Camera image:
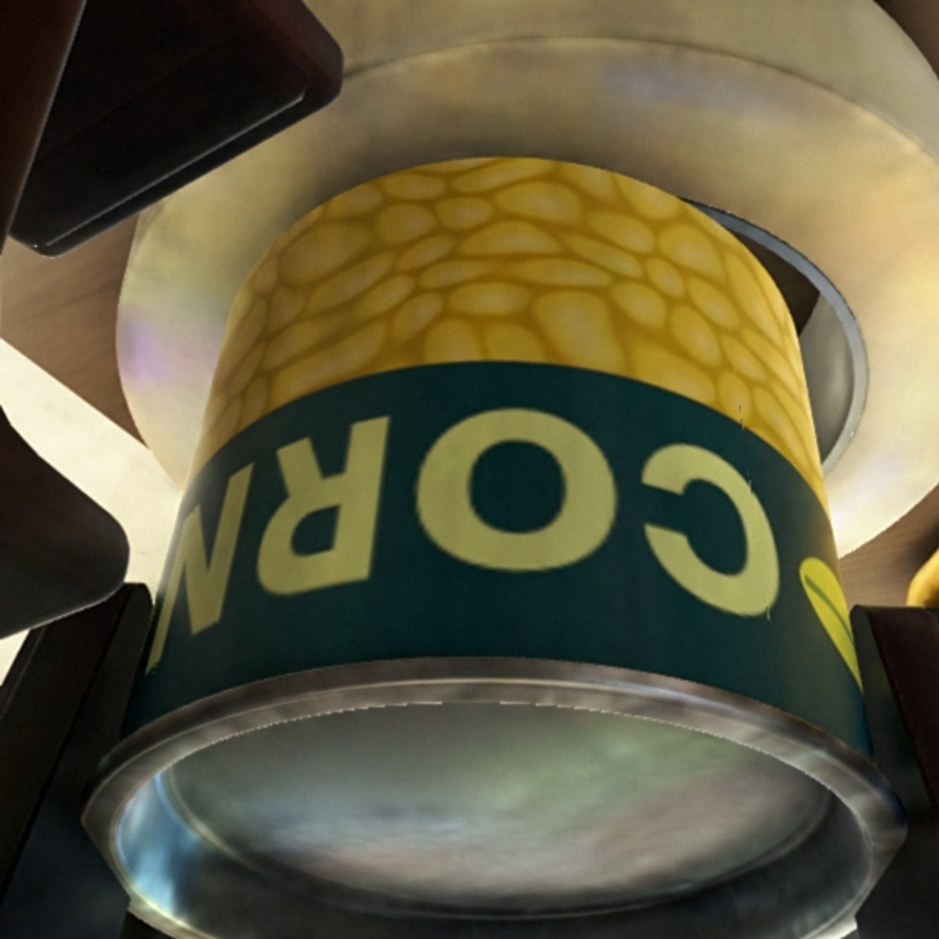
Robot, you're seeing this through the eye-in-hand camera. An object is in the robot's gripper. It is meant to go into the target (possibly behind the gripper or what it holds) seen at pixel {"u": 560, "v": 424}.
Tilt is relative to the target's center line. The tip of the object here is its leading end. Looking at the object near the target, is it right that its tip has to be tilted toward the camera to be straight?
Yes

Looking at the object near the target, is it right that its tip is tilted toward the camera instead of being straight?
No

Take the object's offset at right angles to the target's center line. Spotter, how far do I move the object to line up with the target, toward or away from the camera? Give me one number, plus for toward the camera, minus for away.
-20.1 mm

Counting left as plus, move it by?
-5.8 mm

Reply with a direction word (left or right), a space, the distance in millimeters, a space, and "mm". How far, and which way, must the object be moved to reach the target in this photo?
right 5.8 mm

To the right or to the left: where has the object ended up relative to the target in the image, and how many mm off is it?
To the left, 5.8 mm
